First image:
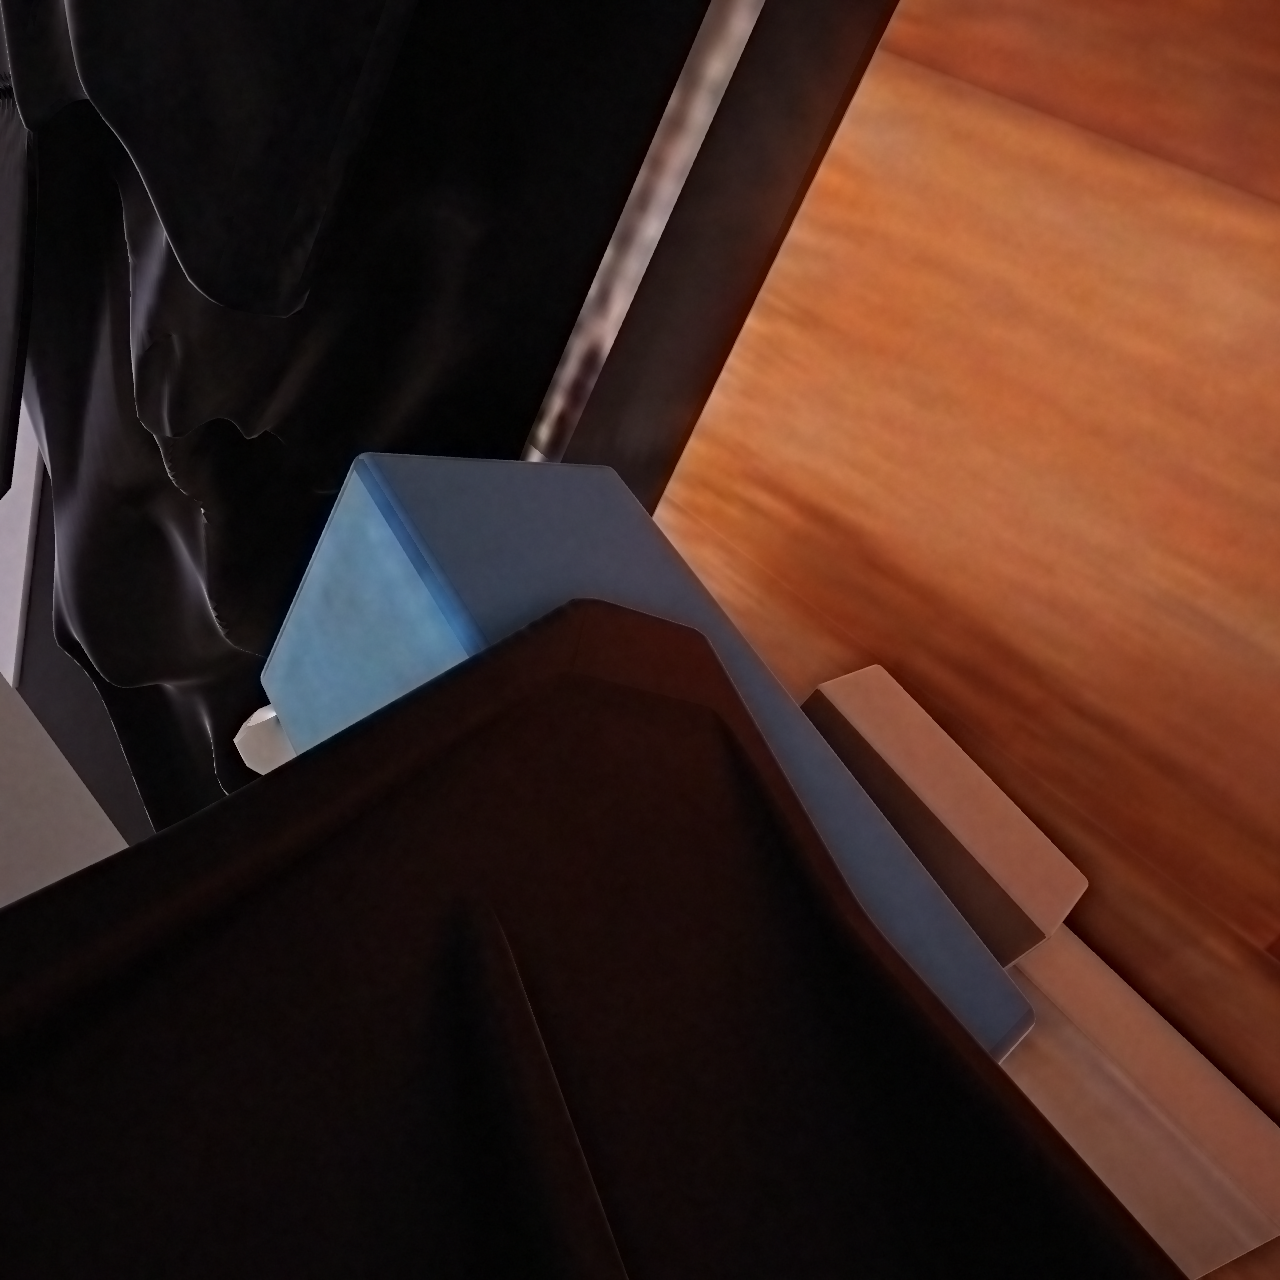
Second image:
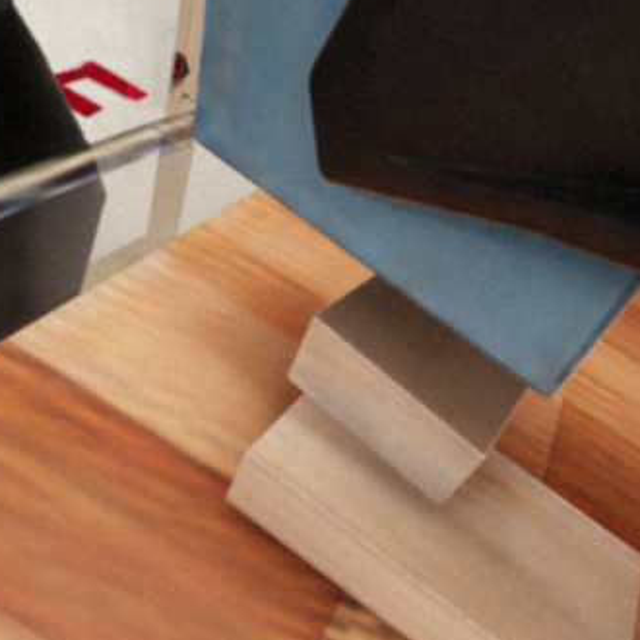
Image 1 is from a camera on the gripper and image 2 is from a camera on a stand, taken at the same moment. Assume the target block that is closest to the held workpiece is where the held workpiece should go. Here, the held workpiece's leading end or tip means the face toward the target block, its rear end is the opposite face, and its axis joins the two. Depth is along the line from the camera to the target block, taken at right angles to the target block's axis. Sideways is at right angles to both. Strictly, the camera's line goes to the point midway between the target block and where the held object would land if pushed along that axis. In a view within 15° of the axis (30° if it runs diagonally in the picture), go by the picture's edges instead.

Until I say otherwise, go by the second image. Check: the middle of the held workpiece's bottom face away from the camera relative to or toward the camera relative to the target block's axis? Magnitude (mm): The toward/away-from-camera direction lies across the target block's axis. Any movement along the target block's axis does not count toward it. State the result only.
away, 6.1 mm
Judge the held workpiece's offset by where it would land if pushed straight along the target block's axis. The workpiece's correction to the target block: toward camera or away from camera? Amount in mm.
Toward camera, 6.1 mm.
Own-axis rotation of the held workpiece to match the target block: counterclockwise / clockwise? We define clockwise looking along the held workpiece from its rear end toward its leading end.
counterclockwise
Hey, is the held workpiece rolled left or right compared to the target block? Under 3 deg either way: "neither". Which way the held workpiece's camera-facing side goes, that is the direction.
neither
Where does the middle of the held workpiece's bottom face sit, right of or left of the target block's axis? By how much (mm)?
left, 12.6 mm
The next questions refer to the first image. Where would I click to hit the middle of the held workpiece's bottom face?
(708, 788)
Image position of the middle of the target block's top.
(827, 892)
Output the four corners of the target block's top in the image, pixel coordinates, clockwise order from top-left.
(816, 679), (1057, 940), (840, 1093), (658, 856)
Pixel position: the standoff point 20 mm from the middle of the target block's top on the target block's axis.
(713, 977)
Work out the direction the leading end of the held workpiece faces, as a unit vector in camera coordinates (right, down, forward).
[0.68, -0.09, 0.73]
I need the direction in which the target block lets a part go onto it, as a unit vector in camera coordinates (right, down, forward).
[0.62, -0.13, 0.77]
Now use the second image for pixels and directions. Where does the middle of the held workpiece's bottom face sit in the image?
(411, 228)
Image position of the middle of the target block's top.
(447, 333)
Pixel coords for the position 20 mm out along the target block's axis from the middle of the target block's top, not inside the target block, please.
(515, 233)
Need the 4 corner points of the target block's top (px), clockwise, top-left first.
(309, 314), (419, 241), (557, 348), (488, 460)
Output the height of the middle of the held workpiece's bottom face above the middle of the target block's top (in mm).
8.7 mm
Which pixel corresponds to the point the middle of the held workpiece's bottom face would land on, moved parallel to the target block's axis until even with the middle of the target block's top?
(389, 270)
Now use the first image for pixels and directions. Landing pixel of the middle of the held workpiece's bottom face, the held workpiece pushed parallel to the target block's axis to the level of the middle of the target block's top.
(756, 766)
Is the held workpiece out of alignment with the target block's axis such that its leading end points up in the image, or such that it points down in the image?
down
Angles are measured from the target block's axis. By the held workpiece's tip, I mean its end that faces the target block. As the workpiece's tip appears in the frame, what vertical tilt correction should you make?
Tip tilted up
